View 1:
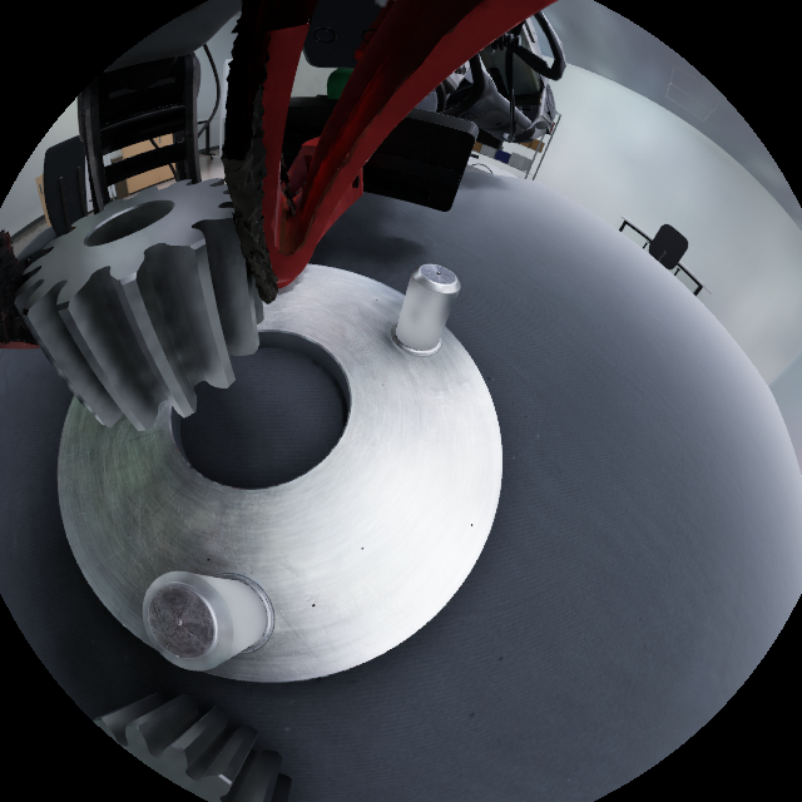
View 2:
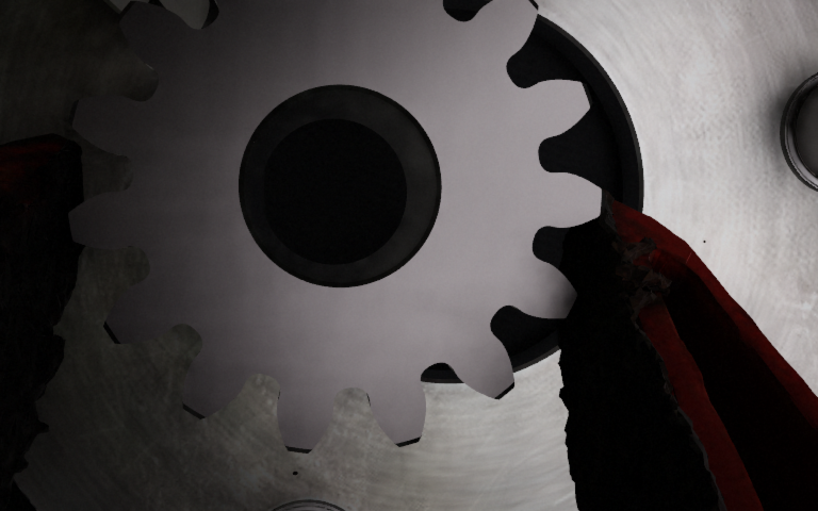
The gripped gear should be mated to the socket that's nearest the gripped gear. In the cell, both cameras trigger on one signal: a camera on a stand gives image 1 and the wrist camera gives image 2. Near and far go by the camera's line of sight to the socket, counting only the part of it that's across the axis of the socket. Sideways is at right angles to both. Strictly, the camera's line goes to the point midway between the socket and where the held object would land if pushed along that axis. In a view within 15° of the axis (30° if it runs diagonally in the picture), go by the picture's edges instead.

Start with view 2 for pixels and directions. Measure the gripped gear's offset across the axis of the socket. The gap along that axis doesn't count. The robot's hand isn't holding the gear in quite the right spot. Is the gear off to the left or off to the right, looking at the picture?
It's off to the left.

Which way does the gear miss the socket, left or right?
left

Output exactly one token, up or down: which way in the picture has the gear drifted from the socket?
down
